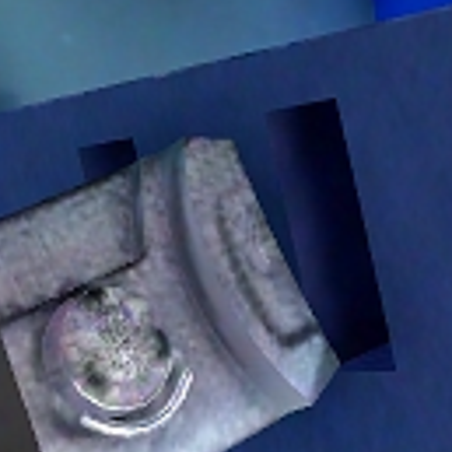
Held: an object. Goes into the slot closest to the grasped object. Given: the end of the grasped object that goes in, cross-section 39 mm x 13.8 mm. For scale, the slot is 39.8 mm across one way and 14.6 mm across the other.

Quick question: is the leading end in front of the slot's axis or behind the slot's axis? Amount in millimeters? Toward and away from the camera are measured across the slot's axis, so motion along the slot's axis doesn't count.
0.3 mm behind
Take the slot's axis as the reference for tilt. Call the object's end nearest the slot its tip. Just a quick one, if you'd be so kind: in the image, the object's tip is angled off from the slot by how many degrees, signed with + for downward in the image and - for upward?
-5.1°
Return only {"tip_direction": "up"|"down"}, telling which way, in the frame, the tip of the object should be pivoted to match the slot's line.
{"tip_direction": "down"}
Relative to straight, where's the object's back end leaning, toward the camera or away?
It's leaning away from the camera.
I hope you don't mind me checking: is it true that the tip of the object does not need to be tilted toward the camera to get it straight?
Yes
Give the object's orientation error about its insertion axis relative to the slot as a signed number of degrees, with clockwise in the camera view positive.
-13.5°
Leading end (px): (258, 265)
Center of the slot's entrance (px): (329, 239)
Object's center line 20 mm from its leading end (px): (148, 319)
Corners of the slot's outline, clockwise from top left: (263, 111), (336, 97), (397, 371), (322, 372)
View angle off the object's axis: 52.3°
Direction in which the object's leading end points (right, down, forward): [0.70, -0.34, 0.63]
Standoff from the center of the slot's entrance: 14.7 mm
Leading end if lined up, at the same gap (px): (259, 265)
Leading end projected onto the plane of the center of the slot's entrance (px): (327, 239)
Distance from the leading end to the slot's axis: 0.3 mm
